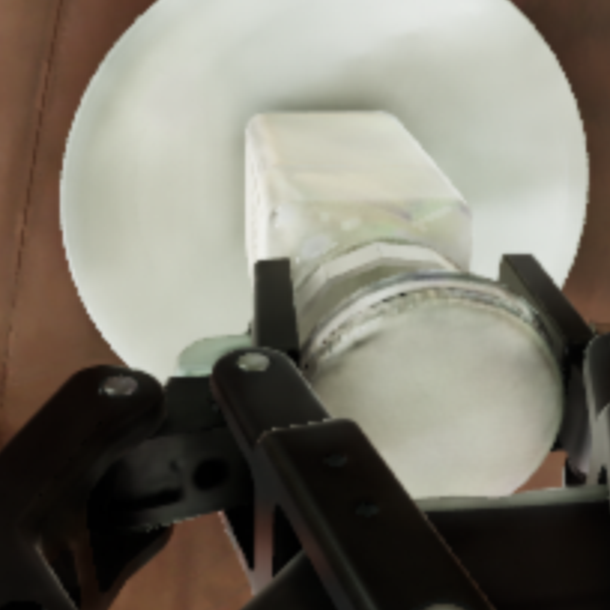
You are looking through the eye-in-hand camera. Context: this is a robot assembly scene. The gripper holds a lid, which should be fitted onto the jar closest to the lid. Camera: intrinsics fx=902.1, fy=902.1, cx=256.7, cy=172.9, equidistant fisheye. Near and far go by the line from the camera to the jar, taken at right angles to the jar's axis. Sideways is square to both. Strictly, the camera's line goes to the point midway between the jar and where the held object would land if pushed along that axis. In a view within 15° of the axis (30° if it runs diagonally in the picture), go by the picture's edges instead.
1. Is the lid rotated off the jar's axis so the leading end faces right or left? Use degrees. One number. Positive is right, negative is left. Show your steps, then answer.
Leading end at (423, 391)
10 mm back along its center line: (434, 425)
If it were straight, that would be at (438, 424)
The difference has a component of 3.8 px left
At about 6.55 px/mm, that's 3.8 / 6.55 = 0.6 mm
Its tail end leans asin(0.6 / 10) = 3° that way, so its leading end points right
Answer: 3

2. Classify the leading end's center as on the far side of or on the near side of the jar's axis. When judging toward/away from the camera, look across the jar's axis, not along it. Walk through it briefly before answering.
Leading end at (423, 391), jar at (389, 354)
Gap along the axis ≈ 17.4 mm
Pushed straight on, it lands at (401, 340)
Its miss has a component of 7.6 px to the near side
Scale that way ≈ 4.71 px/mm
Offset = 7.6 / 4.71 = 1.6 mm
Answer: near side

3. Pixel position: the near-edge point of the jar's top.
(352, 266)

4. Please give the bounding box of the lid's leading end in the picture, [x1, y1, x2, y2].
[287, 267, 554, 496]

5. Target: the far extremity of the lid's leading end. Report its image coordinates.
(461, 486)

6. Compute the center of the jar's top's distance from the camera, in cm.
16.4 cm

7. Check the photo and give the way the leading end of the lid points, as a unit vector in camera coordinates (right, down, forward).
[0.00, -0.32, 0.95]
